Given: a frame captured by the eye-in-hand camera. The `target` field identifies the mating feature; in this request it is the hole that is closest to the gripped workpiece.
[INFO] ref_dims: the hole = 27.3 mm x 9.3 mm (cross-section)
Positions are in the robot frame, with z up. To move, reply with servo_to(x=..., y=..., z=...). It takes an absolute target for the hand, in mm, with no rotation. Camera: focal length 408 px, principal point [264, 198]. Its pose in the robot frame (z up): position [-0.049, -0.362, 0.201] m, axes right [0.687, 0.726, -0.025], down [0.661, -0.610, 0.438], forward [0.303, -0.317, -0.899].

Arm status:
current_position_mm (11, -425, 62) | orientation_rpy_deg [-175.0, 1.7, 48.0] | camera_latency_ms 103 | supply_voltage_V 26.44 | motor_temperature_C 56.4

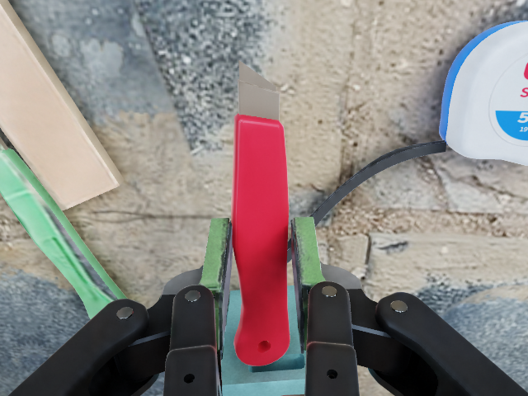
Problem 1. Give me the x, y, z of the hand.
(11, -425, 62)

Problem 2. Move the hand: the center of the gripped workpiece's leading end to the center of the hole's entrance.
servo_to(x=17, y=-422, z=61)
